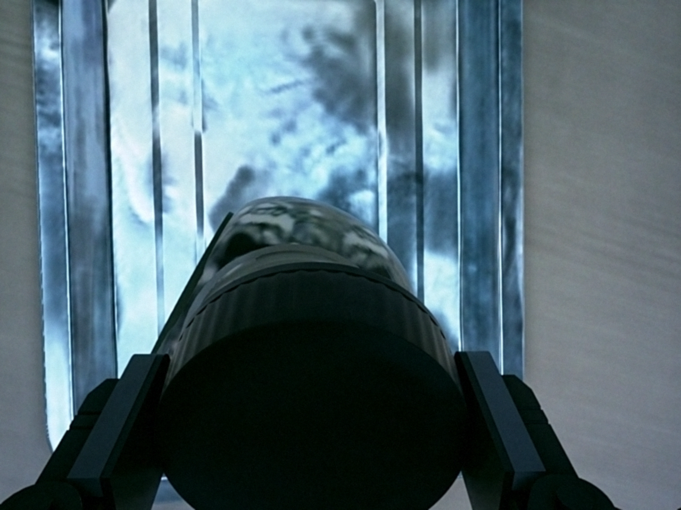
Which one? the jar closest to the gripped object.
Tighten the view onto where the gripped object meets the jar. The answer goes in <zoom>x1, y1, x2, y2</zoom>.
<zoom>150, 100, 560, 510</zoom>
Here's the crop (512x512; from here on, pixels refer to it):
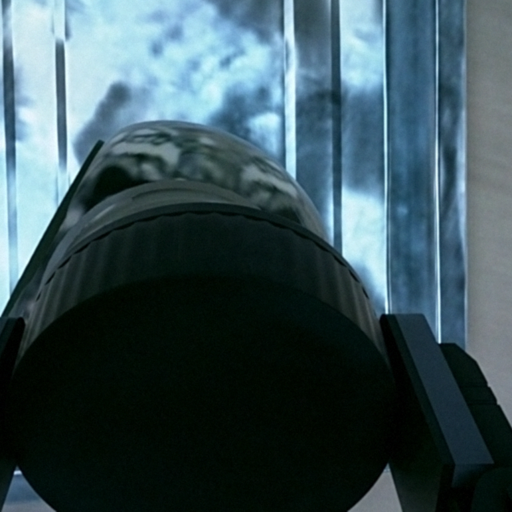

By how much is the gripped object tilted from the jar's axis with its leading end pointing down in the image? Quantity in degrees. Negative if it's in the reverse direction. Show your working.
Leading end at x=204, y=351
10 mm back along its center line: x=203, y=391
If it were straight, that would be at x=211, y=366
The difference has a component of 26.3 px down in the image
At about 5.83 px/mm, that's 26.3 / 5.83 = 4.5 mm
Its tail end leans asin(4.5 / 10) = 27° that way, so its leading end points up in the image
Final answer: -27

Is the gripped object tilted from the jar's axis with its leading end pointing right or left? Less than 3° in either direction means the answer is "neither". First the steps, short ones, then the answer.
Leading end at x=204, y=351
10 mm back along its center line: x=203, y=391
If it were straight, that would be at x=211, y=366
The difference has a component of 6.6 px left
At about 5.86 px/mm, that's 6.6 / 5.86 = 1.1 mm
Its tail end leans asin(1.1 / 10) = 6° that way, so its leading end points right
Final answer: Right
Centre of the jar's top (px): x=182, y=330
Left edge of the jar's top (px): x=45, y=335
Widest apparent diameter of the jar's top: 268 px
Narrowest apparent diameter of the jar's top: 256 px
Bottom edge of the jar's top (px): x=182, y=462
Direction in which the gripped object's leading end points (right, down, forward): [-0.03, -0.48, 0.88]

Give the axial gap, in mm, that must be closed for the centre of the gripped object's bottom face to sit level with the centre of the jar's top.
Can't tell exactly from nearly end-on: about 15 to 32 mm. A side view would settle it.
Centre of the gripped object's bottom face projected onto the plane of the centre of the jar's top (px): x=194, y=329
